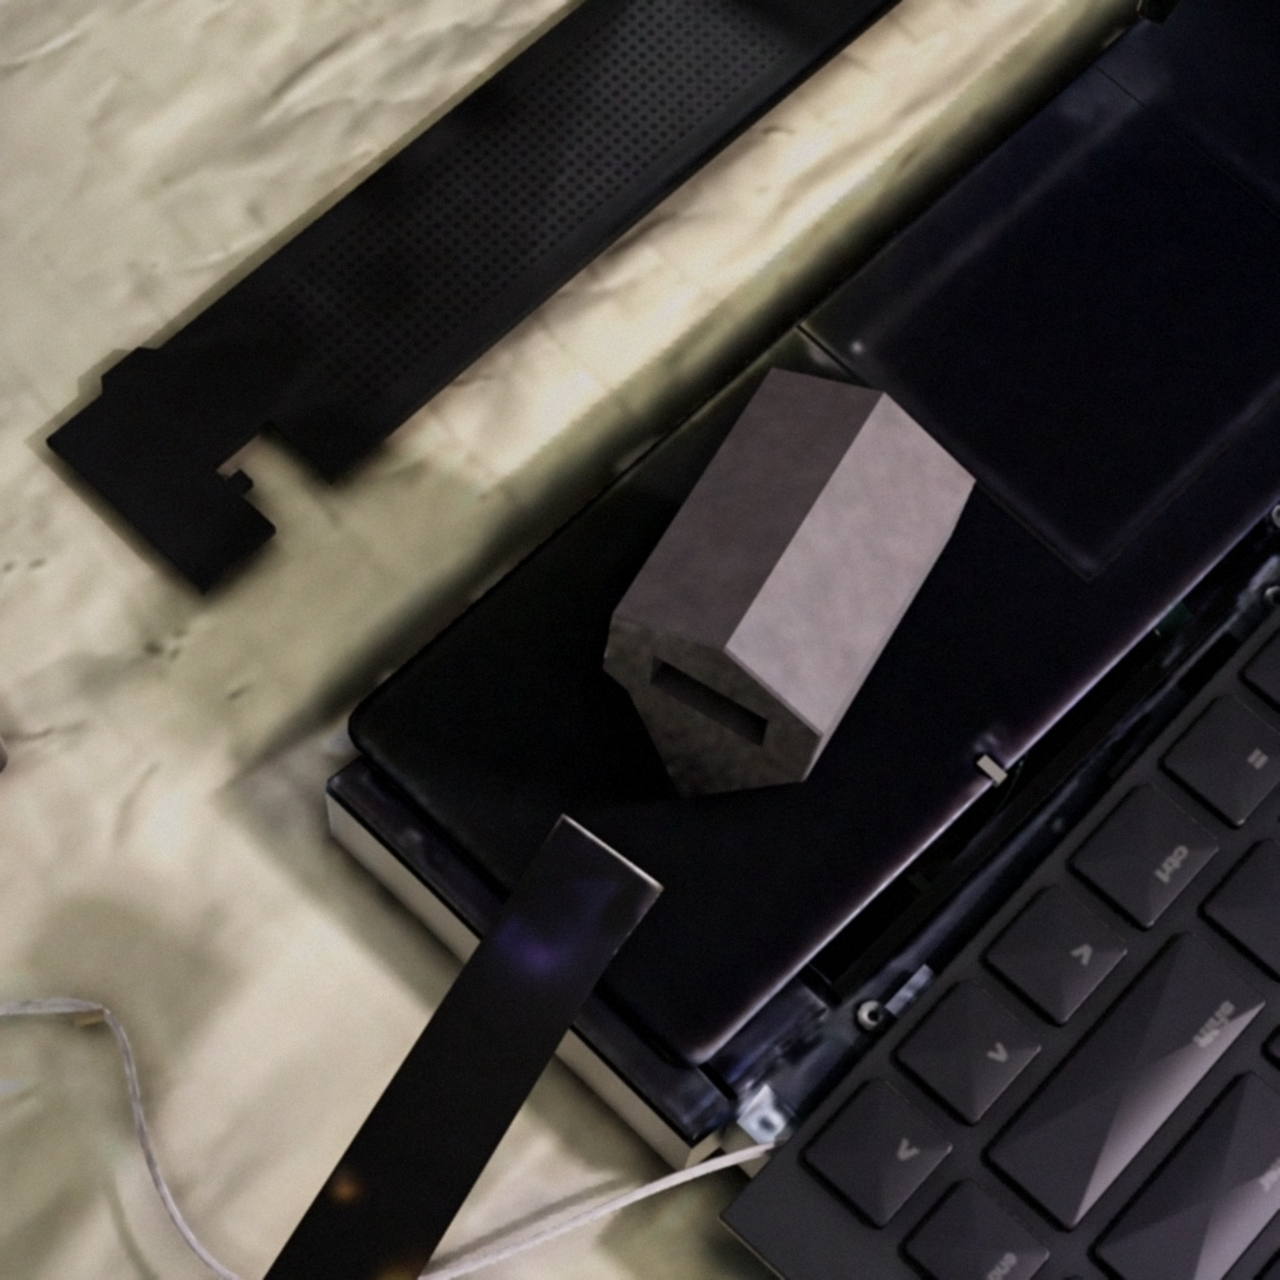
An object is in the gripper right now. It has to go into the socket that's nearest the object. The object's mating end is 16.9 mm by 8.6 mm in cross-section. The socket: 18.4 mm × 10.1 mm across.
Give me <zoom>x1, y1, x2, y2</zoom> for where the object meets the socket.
<zoom>110, 530, 860, 1280</zoom>
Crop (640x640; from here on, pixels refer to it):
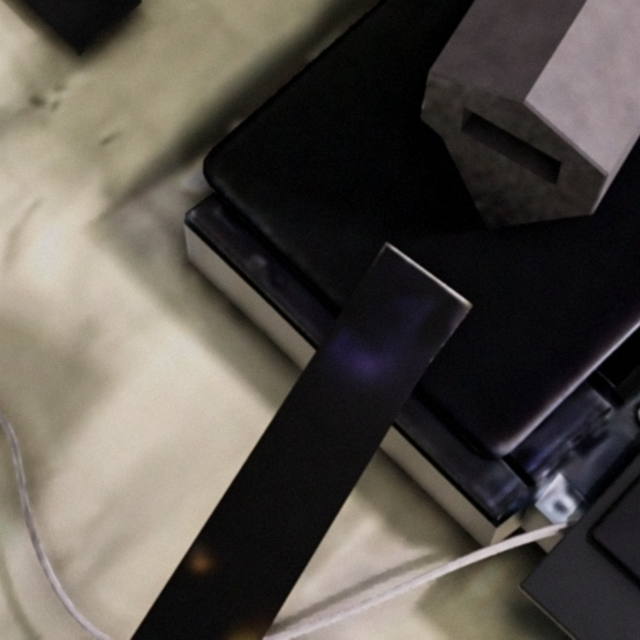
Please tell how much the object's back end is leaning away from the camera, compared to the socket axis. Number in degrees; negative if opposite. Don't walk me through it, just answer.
1
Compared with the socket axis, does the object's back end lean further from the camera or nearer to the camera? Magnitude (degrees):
further, 1°
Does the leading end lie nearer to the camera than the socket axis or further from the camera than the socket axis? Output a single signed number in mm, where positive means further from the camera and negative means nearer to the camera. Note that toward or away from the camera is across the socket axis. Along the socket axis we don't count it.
-0.2
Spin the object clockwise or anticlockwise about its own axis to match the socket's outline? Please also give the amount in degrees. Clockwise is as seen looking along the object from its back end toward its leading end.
anticlockwise, 8°
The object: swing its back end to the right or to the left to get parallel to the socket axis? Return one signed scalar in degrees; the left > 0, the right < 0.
0
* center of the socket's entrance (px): [510, 146]
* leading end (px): [427, 277]
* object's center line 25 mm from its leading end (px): [343, 410]
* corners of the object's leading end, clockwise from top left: [386, 241], [477, 301], [467, 312], [378, 254]
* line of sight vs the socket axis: 69°
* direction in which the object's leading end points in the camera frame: [0.51, -0.79, 0.34]
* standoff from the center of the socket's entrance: 26.1 mm
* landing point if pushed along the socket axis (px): [509, 145]
